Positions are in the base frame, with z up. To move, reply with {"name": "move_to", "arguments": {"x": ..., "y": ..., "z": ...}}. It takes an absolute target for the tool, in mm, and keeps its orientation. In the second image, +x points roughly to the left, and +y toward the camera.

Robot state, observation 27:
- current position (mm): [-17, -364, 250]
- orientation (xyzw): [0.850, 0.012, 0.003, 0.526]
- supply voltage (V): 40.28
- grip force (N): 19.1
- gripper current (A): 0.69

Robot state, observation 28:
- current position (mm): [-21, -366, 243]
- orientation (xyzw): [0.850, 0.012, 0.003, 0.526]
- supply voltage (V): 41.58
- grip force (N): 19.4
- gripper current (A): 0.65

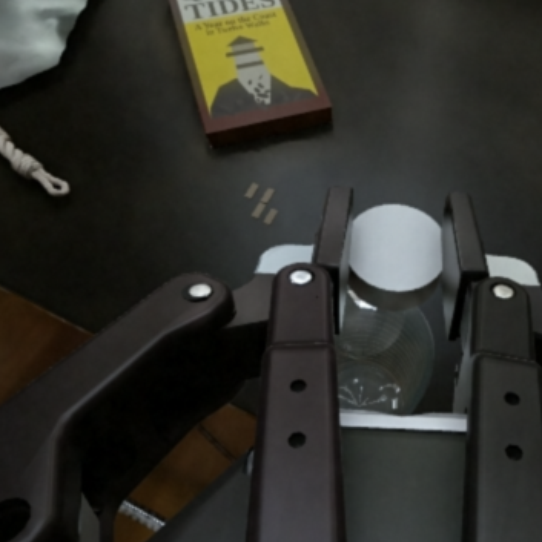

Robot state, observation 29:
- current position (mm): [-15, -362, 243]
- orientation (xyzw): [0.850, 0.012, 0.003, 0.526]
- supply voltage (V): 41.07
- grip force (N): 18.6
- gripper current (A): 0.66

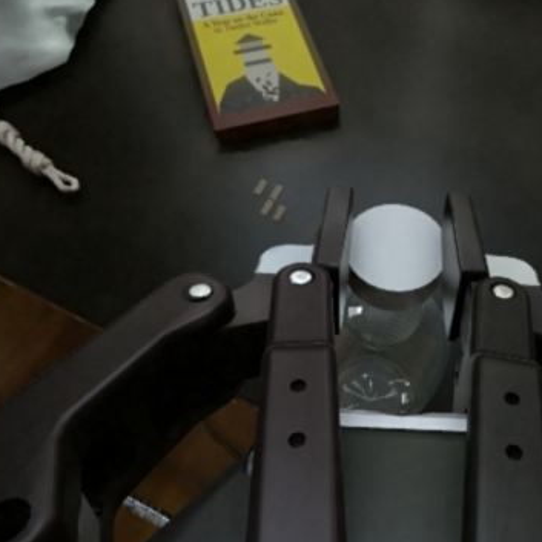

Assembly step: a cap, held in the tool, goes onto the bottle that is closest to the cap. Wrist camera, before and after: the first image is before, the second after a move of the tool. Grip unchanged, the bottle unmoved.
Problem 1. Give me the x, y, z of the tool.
[-15, -362, 243]

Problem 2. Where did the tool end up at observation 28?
[-21, -366, 243]

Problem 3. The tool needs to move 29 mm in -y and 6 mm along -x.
{"name": "move_to", "arguments": {"x": -21, "y": -391, "z": 243}}

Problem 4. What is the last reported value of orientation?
[0.850, 0.012, 0.003, 0.526]

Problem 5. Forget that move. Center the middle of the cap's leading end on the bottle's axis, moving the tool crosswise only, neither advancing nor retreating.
{"name": "move_to", "arguments": {"x": -14, "y": -357, "z": 243}}
